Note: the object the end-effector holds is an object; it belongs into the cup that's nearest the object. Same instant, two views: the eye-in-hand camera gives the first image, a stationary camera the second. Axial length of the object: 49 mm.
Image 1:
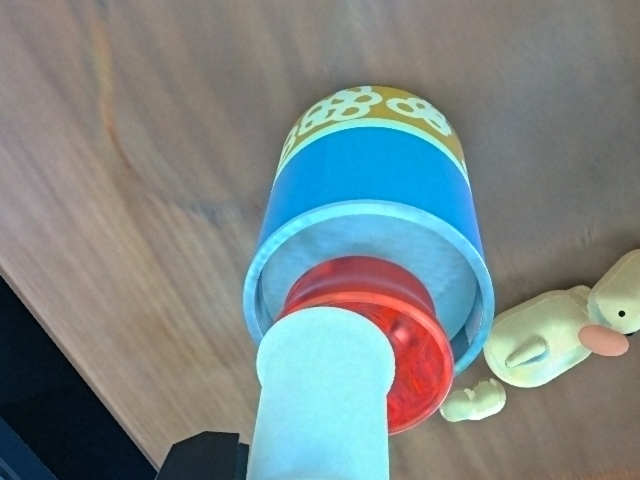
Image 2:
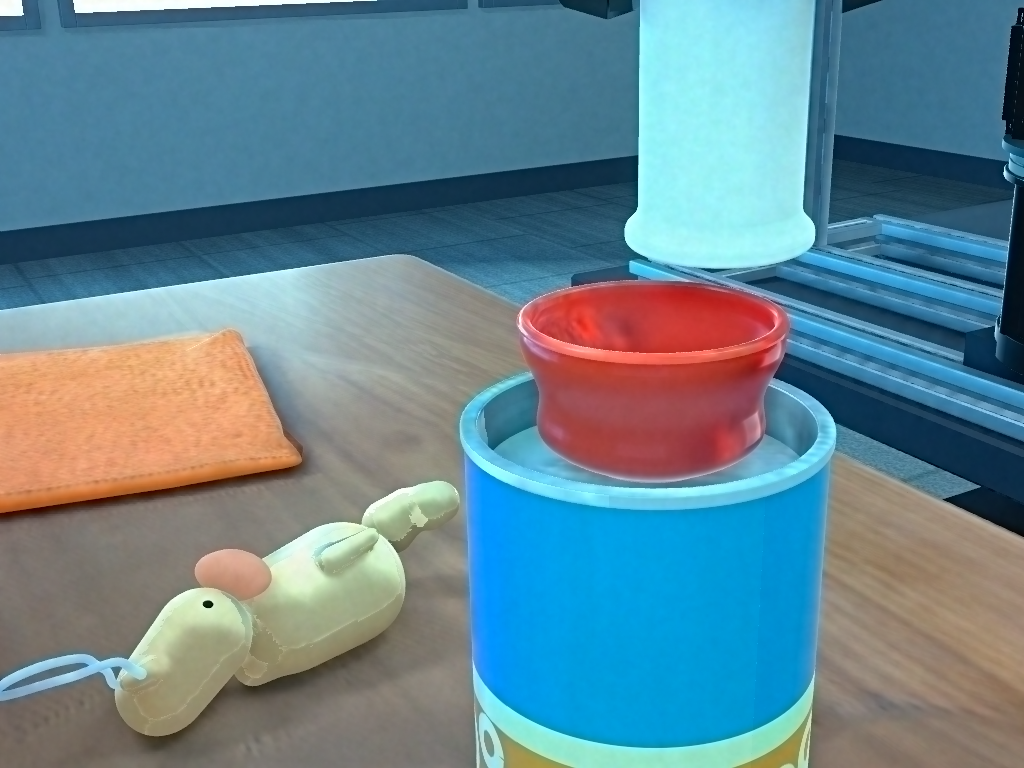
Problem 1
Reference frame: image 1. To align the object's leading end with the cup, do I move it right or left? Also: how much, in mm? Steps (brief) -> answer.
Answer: Leading end at (325, 362), cup at (356, 372)
Gap along the axis ≈ 17.1 mm
Pushed straight in, it lands at (330, 312)
Its miss has a component of 29.9 px left
Scale that way ≈ 4.2 px/mm
Offset = 29.9 / 4.2 = 7.1 mm
Answer: 7.1 mm right

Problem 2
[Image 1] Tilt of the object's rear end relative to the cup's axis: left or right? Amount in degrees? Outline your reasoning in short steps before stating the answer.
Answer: Leading end at (325, 362)
30 mm back along its center line: (319, 467)
If it were straight, that would be at (314, 476)
The difference has a component of 4.0 px right
At about 5.61 px/mm, that's 4.0 / 5.61 = 0.7 mm
Its rear end leans asin(0.7 / 30) = 1° that way, so its leading end points left
Answer: 1 degree right

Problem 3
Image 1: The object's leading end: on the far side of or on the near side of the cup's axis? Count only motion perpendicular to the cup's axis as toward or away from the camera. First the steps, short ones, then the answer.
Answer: Image 1: leading end at (325, 362), cup at (356, 372)
Image 2: leading end at (718, 239), cup at (651, 313)
Let g be the gap along the axis, d the offset away from image 1's camera, and s the offset to the right in image 1
s ≈ -7.1 mm
In image 1 it looks -1.7 mm out along the axis: 0.68 g + 0.73 d + 0.02 s = -1.7
In image 2 it looks 11.7 mm out along the axis: 0.96 g + 0.28 d - 0.05 s = 11.7
Solving: g = 17.1 mm, d = -18.0 mm
Answer: near side

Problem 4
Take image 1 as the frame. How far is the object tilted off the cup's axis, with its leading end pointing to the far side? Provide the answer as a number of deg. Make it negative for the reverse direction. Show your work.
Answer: Leading end at (325, 362)
30 mm back along its center line: (319, 467)
If it were straight, that would be at (314, 476)
The difference has a component of 8.5 px to the near side
At about 3.75 px/mm, that's 8.5 / 3.75 = 2.3 mm
Its rear end leans asin(2.3 / 30) = 4° that way, so its leading end points to the far side
Answer: 4
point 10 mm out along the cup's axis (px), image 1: (355, 402)
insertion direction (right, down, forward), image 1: [0.07, -0.54, 0.84]
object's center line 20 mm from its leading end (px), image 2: (722, 111)
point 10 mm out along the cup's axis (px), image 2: (652, 257)
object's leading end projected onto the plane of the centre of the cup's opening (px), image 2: (714, 343)

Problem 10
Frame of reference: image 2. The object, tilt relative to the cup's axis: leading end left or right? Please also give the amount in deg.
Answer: 0 degrees

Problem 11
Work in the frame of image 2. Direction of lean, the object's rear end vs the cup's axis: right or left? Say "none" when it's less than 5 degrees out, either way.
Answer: none
